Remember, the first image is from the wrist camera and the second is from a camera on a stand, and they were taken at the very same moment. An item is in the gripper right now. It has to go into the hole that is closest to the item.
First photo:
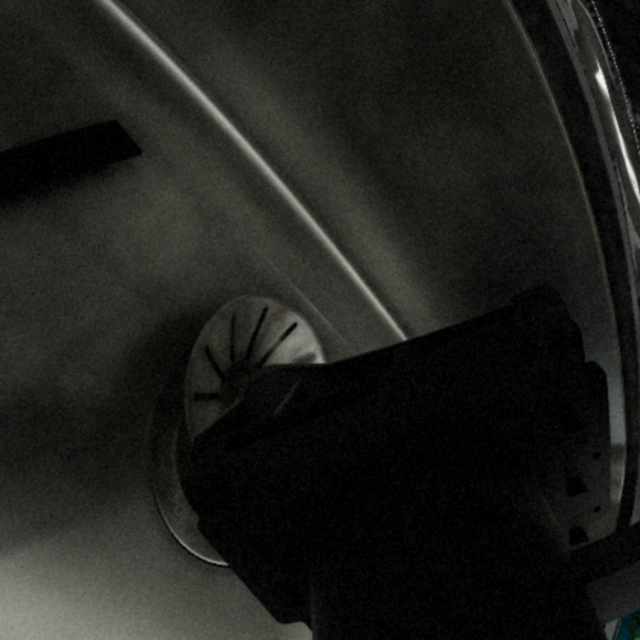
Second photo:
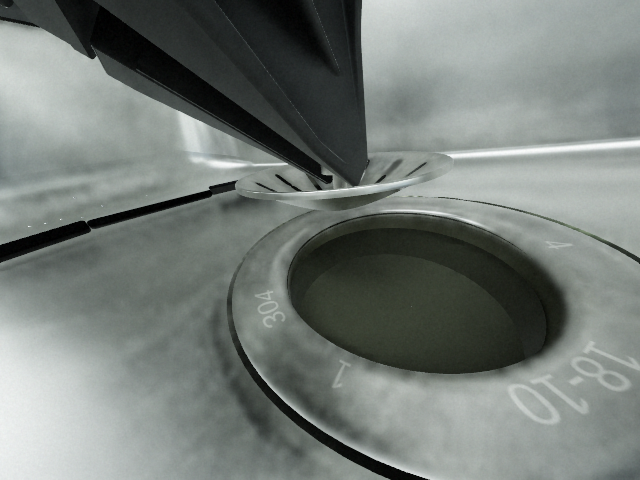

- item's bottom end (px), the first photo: (243, 394)
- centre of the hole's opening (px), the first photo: (257, 446)
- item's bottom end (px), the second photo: (340, 203)
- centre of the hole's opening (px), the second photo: (395, 242)
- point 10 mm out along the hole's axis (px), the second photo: (396, 216)
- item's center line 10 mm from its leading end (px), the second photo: (338, 181)
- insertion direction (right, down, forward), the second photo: [0.13, 0.88, 0.46]
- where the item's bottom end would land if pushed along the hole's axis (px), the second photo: (341, 221)
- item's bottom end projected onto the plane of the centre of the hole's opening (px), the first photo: (229, 393)
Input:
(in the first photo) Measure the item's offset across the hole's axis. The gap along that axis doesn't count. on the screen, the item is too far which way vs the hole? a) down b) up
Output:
b
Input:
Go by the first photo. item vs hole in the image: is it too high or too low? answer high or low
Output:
high
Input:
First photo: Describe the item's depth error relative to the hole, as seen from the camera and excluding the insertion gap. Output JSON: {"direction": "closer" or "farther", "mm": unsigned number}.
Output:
{"direction": "closer", "mm": 21.0}
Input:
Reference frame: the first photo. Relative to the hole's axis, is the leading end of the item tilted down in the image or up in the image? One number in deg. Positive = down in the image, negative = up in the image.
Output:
0.4
